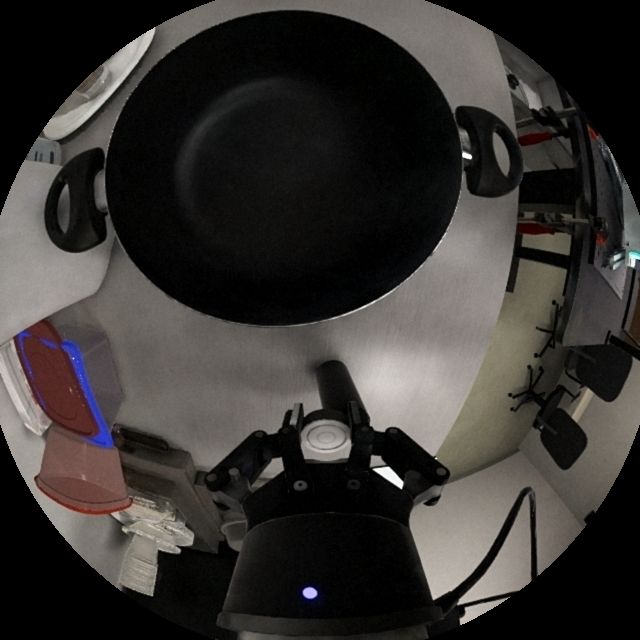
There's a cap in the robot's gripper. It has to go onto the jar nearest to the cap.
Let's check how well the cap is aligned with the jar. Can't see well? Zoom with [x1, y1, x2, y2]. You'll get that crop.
[240, 340, 390, 490]
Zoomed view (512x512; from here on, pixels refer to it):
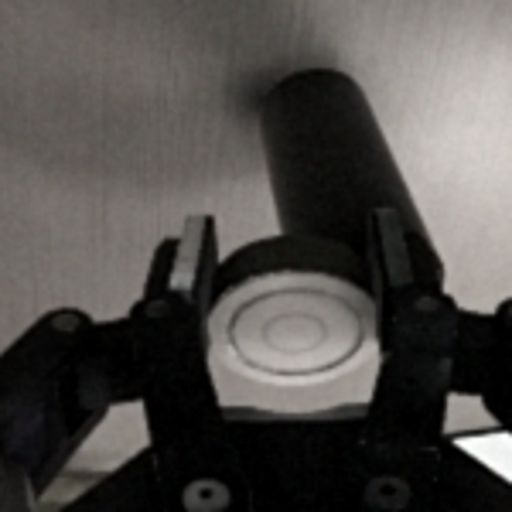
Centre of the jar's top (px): (372, 293)
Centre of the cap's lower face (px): (293, 294)
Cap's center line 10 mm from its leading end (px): (294, 325)
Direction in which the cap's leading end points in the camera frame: [-0.01, -0.36, 0.93]
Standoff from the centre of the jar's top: 9.9 mm
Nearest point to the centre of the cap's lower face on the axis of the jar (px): (381, 320)
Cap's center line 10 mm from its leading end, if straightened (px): (300, 324)
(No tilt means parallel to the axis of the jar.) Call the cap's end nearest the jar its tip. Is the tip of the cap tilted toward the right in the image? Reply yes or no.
yes
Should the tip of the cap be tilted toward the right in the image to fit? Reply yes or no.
no
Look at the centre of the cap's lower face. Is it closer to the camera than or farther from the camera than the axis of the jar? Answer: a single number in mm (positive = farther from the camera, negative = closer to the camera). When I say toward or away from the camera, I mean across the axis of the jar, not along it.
-18.8
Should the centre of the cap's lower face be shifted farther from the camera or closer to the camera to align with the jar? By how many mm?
18.8 mm farther
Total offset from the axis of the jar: 26.9 mm
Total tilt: 7.2°
